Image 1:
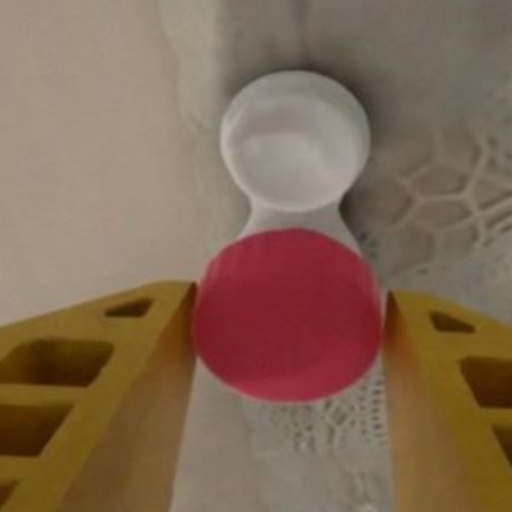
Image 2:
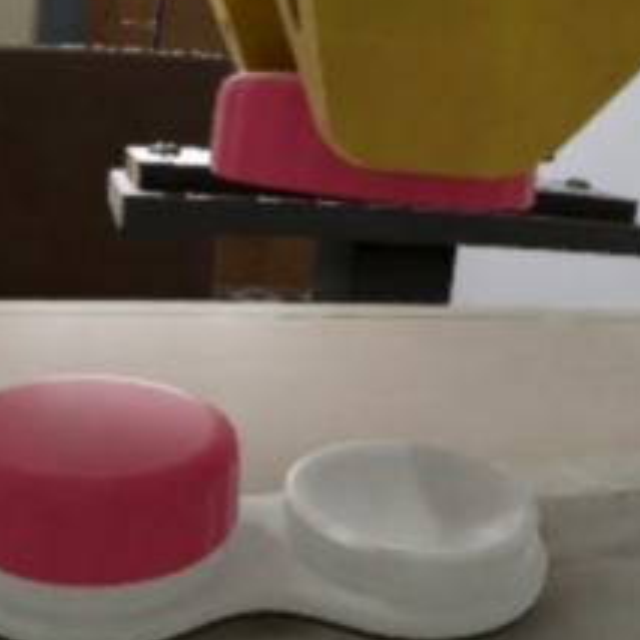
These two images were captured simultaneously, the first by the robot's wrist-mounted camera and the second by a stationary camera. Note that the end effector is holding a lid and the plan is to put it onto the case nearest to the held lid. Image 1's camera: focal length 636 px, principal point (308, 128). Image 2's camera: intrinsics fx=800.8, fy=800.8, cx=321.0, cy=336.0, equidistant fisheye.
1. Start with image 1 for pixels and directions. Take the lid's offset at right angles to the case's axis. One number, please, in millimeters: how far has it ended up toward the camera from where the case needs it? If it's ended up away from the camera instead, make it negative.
-8.1 mm
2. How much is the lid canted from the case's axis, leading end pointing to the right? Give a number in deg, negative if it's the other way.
0
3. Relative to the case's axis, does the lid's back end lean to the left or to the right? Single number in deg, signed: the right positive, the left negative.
0
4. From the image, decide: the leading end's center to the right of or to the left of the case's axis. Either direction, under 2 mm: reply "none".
none
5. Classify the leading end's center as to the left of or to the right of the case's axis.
right
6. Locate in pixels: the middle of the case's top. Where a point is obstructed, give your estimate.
(293, 157)
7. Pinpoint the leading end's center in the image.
(289, 301)
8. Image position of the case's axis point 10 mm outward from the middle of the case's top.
(291, 186)
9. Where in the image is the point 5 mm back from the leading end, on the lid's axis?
(287, 325)
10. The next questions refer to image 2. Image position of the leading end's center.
(371, 184)
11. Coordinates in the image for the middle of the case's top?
(413, 491)
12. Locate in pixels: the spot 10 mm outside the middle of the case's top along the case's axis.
(427, 400)
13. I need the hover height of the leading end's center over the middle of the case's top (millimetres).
30.3 mm
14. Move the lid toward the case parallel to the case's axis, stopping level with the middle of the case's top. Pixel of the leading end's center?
(336, 493)
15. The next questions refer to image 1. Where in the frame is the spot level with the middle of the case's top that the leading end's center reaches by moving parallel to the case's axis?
(295, 192)
